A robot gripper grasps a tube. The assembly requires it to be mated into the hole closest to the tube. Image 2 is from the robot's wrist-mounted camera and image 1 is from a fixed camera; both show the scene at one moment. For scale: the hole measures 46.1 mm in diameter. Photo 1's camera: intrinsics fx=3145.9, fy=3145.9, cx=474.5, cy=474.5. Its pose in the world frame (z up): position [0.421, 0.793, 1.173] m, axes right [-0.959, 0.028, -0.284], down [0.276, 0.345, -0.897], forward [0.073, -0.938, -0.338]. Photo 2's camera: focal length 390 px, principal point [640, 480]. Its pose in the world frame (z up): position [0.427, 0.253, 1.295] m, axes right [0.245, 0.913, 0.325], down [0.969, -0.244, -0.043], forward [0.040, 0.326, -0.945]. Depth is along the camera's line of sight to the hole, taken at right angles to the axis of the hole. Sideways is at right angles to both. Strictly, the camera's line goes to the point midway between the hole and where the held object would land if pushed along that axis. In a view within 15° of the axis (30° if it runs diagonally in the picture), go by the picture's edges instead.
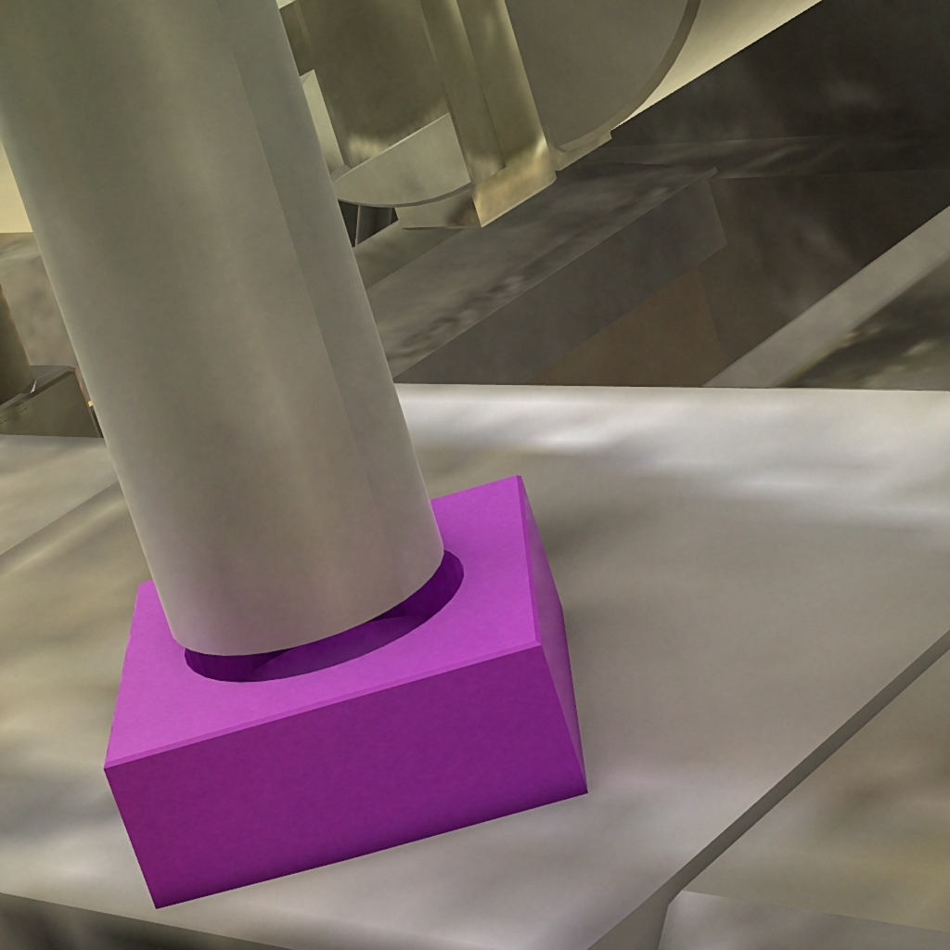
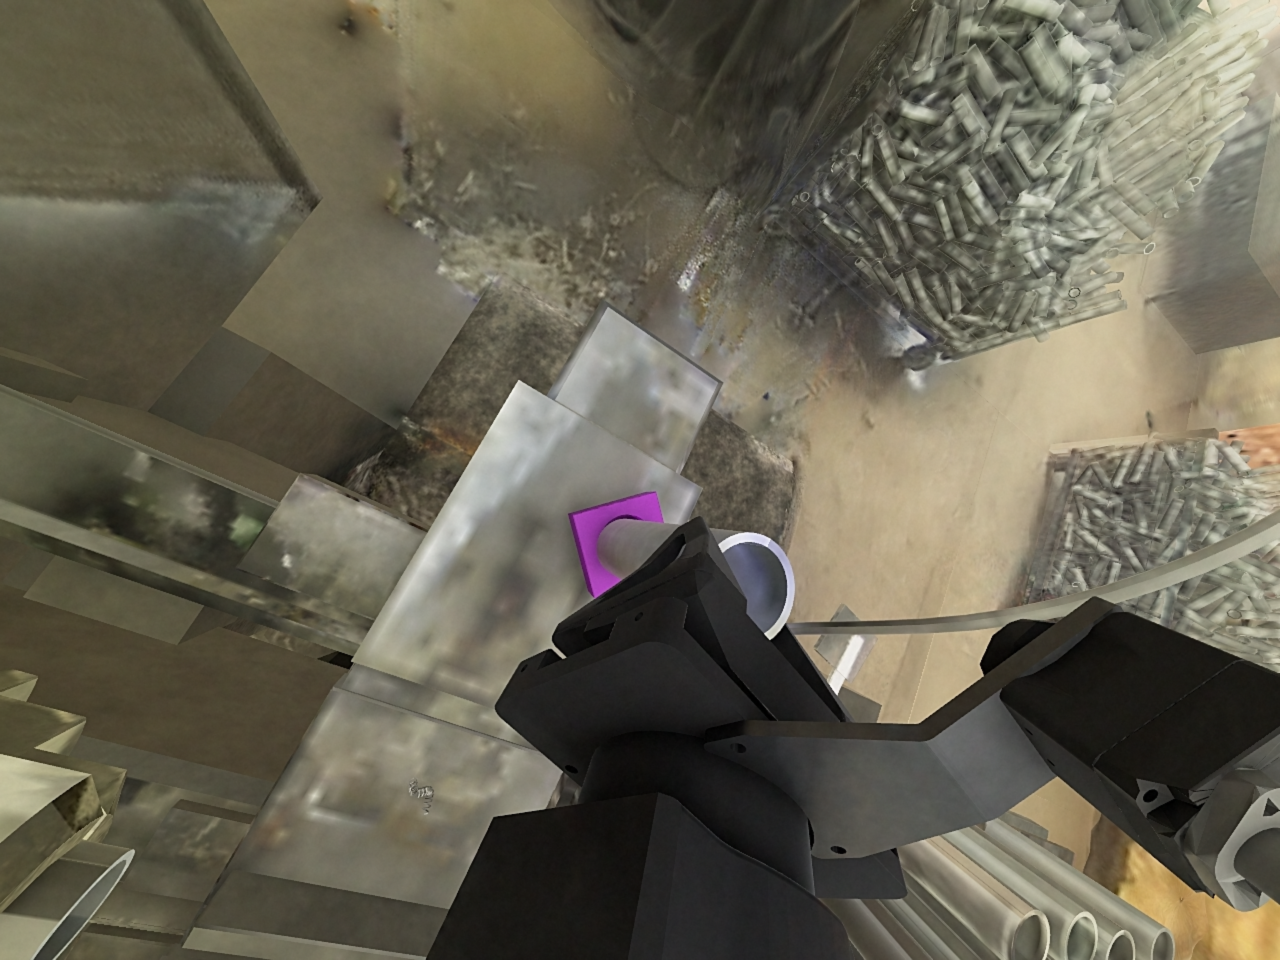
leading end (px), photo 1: [306, 586]
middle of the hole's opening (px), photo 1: [323, 610]
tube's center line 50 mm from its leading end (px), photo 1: [212, 298]
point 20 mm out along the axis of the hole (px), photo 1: [285, 497]
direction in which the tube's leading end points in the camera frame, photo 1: [0.27, 0.90, 0.35]
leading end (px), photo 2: [624, 547]
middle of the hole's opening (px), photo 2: [627, 543]
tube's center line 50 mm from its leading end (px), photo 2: [646, 554]
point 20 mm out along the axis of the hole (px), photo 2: [634, 546]
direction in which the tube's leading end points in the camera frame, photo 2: [-0.33, 0.06, 0.94]
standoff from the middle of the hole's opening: 3.3 mm
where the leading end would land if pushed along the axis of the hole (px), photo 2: [623, 546]
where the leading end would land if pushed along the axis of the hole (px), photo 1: [313, 604]
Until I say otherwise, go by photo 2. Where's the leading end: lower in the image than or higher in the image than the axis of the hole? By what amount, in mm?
lower, 3.9 mm
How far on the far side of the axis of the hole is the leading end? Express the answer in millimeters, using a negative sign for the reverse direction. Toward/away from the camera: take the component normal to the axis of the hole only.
-1.9
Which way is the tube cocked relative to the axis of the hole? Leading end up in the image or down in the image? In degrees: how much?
down, 1°
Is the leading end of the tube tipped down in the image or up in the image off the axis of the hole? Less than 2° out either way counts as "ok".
ok
